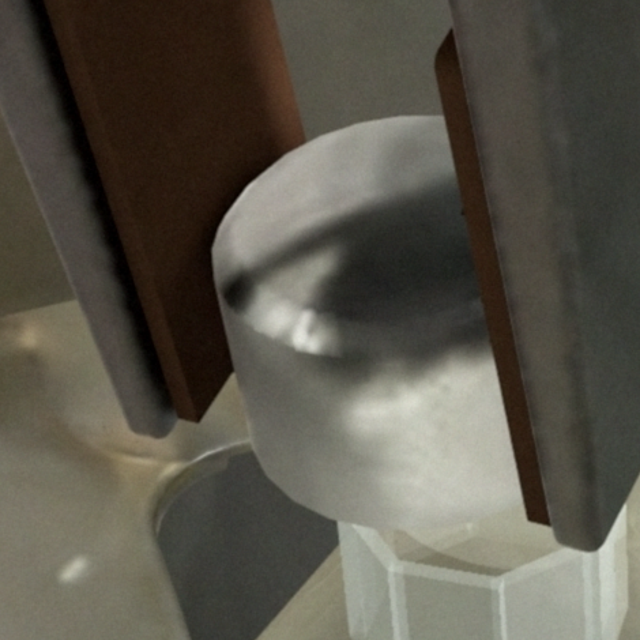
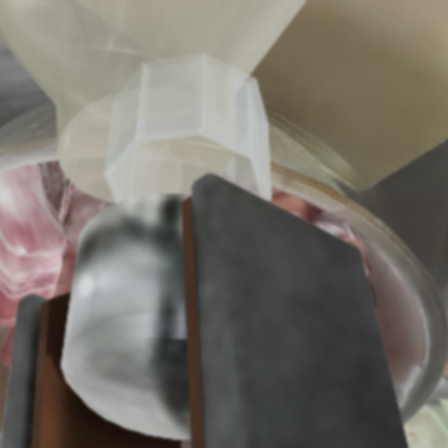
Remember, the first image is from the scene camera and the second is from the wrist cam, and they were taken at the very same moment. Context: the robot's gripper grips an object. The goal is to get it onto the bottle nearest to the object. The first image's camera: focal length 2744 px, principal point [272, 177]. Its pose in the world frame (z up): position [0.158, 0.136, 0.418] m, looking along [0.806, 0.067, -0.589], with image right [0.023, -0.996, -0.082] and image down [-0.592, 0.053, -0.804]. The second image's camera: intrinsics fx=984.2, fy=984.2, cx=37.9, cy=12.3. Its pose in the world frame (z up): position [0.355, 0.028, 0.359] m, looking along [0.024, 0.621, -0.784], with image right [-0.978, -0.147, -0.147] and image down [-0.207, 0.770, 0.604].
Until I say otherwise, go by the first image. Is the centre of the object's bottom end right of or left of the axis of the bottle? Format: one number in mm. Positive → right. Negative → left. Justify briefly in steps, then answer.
Leading end at [426, 402], bottle at [481, 486]
Gap along the axis ≈ 10.1 mm
Pushed straight on, it lands at [432, 491]
Its miss has a component of 48.8 px left
Scale that way ≈ 11.76 px/mm
Offset = 48.8 / 11.76 = 4.1 mm
Answer: -4.1
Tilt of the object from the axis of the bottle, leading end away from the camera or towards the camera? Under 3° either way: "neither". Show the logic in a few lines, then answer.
Leading end at [426, 402]
20 mm back along its center line: [394, 213]
If it were straight, that would be at [414, 210]
The difference has a component of 2.0 px towards the camera
At about 7.65 px/mm, that's 2.0 / 7.65 = 0.3 mm
Its tail end leans asin(0.3 / 20) = 1° that way, so its leading end points away from the camera
Answer: neither
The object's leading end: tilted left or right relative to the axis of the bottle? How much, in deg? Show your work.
Leading end at [426, 402]
20 mm back along its center line: [394, 213]
If it were straight, that would be at [414, 210]
The difference has a component of 19.6 px left
At about 12.71 px/mm, that's 19.6 / 12.71 = 1.5 mm
Its tail end leans asin(1.5 / 20) = 4° that way, so its leading end points right
Answer: Right, 4°
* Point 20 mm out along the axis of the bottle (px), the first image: [471, 304]
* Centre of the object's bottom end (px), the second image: [181, 259]
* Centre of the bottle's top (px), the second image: [187, 186]
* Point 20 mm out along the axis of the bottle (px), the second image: [183, 299]
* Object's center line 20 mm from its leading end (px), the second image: [175, 392]
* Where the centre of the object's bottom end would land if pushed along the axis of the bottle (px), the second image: [183, 205]
